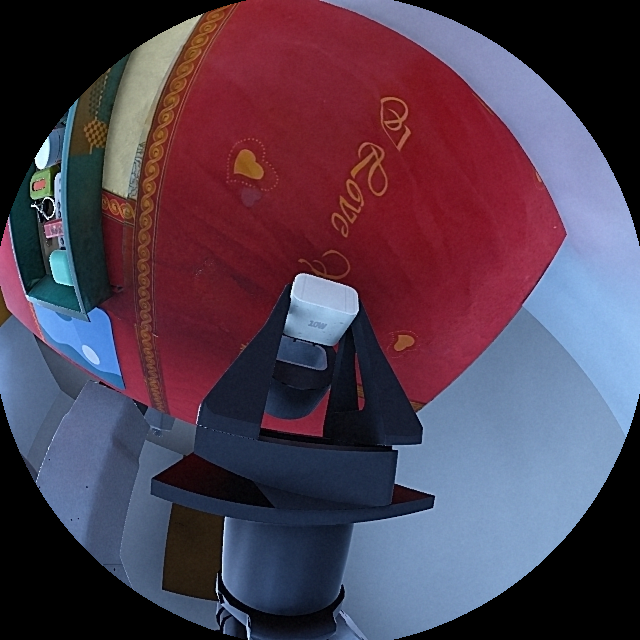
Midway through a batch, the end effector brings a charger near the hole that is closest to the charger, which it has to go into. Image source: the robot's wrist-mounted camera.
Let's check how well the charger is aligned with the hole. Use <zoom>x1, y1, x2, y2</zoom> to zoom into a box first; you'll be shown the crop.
<zoom>210, 250, 370, 410</zoom>
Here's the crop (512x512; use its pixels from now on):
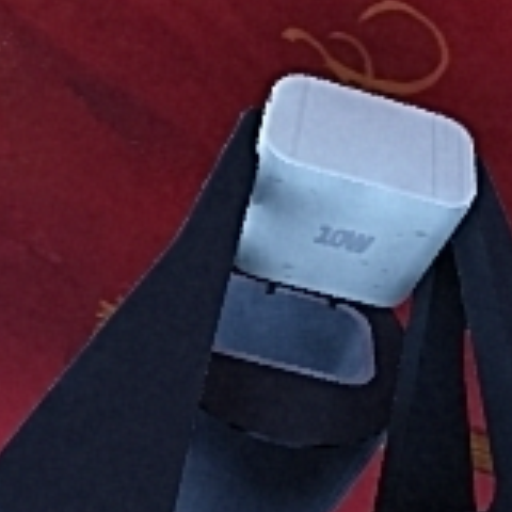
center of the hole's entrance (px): x=284, y=326
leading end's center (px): x=301, y=291
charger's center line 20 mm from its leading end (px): x=328, y=233
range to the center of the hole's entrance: 15.4 cm
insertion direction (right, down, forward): [-0.37, 0.77, 0.52]
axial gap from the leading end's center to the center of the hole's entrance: 10.6 mm
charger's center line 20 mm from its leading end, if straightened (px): x=337, y=214
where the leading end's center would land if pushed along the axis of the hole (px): x=284, y=326

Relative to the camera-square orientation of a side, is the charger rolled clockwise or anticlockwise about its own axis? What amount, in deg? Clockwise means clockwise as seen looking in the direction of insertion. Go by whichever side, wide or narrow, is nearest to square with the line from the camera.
14.5° anticlockwise

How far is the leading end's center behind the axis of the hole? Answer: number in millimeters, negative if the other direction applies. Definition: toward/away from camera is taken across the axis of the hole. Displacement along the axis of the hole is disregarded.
-0.2

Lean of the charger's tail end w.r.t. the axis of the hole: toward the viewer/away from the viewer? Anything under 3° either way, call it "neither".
toward

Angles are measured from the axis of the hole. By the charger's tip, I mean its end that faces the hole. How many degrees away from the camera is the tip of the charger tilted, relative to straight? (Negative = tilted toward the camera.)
17.3°
